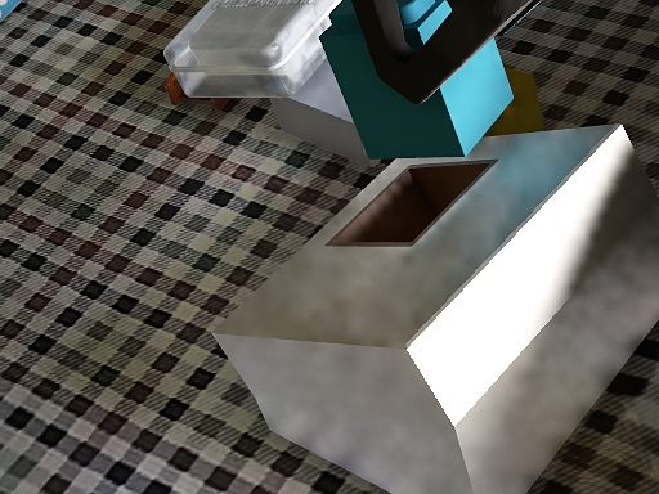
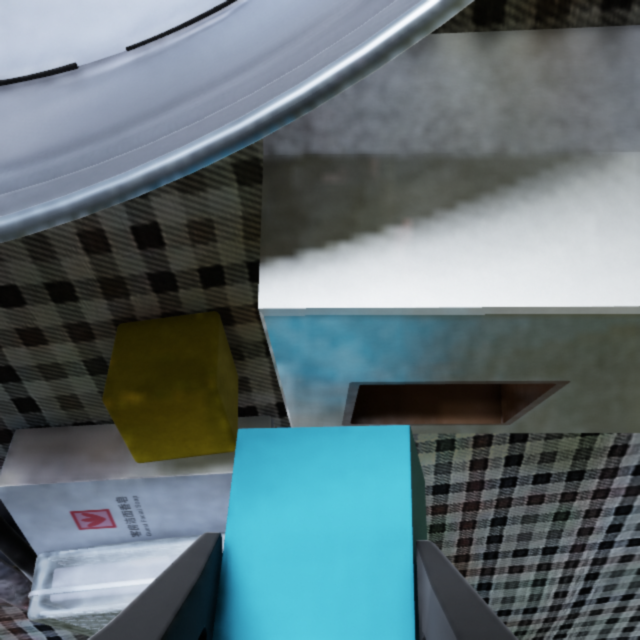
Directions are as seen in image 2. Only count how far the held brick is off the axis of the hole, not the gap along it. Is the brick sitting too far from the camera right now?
No
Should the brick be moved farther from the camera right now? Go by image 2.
Yes
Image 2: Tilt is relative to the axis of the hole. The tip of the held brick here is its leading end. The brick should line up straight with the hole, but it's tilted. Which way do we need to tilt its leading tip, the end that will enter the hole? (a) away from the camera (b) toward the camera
b
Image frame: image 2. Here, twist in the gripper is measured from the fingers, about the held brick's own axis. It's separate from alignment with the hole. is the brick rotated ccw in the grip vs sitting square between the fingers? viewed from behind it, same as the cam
yes
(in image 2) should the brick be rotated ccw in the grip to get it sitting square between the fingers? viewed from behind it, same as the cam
no
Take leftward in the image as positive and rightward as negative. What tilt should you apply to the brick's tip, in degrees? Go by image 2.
3°
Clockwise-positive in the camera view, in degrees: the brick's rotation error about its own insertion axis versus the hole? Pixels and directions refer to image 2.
-13°
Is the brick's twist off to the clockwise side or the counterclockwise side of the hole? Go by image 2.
counterclockwise
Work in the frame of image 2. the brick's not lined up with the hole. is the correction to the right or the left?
to the right
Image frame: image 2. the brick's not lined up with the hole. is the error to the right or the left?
to the left
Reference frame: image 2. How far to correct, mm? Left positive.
-21 mm
